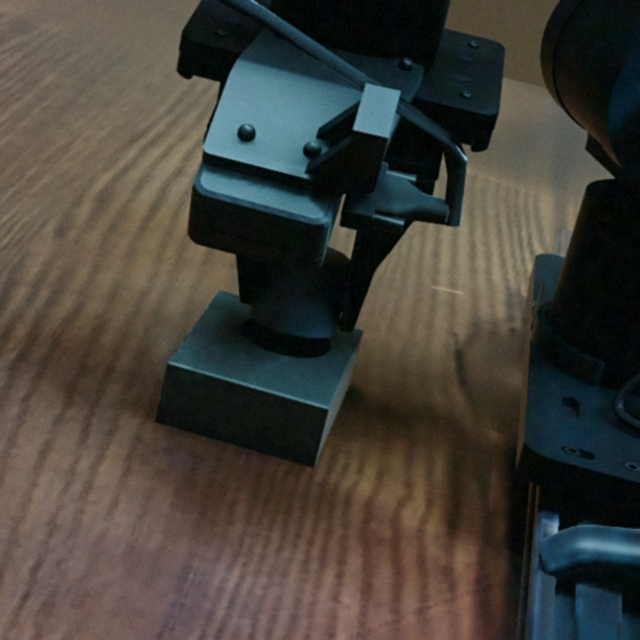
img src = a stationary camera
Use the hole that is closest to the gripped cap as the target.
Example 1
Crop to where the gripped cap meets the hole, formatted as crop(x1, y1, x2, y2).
crop(190, 230, 380, 420)
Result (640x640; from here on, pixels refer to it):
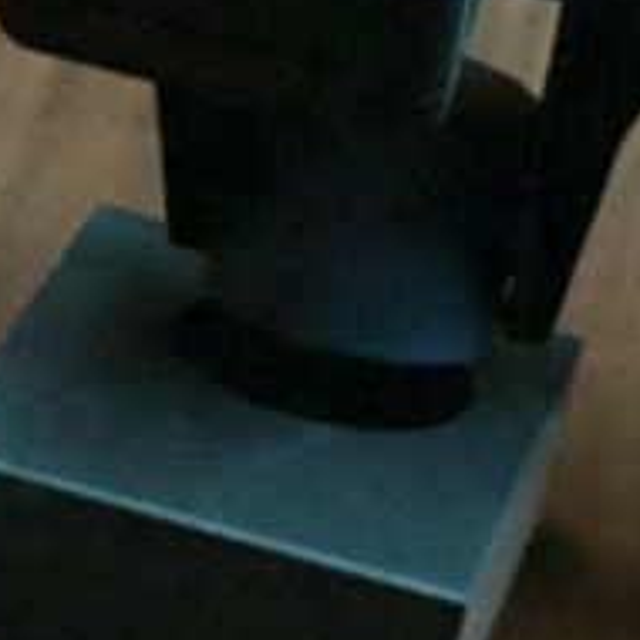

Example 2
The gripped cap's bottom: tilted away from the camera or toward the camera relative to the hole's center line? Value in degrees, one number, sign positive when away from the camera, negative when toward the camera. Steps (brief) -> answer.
Bottom at (346, 307)
10 mm back along its center line: (367, 218)
If it were straight, that would be at (366, 221)
The difference has a component of 3.2 px away from the camera
At about 3.48 px/mm, that's 3.2 / 3.48 = 0.9 mm
Its back end leans asin(0.9 / 10) = 5° that way, so its bottom points toward the camera
Final answer: -5

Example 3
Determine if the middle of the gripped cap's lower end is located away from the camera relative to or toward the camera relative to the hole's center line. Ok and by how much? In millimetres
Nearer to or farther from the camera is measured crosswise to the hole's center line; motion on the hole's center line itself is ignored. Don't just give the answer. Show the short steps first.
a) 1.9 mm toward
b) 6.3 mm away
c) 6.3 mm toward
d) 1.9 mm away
Bottom at (346, 307), hole at (324, 360)
Gap along the axis ≈ 5.7 mm
Pushed straight in, it lands at (334, 356)
Its miss has a component of 6.9 px away from the camera
Scale that way ≈ 3.67 px/mm
Offset = 6.9 / 3.67 = 1.9 mm
Final answer: d

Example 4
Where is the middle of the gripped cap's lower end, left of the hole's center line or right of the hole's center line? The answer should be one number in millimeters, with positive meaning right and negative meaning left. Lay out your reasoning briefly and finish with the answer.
Bottom at (346, 307), hole at (324, 360)
Gap along the axis ≈ 5.7 mm
Pushed straight in, it lands at (334, 356)
Its miss has a component of 9.2 px right
Scale that way ≈ 9.5 px/mm
Offset = 9.2 / 9.5 = 1.0 mm
Final answer: 1.0
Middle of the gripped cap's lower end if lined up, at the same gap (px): (335, 312)
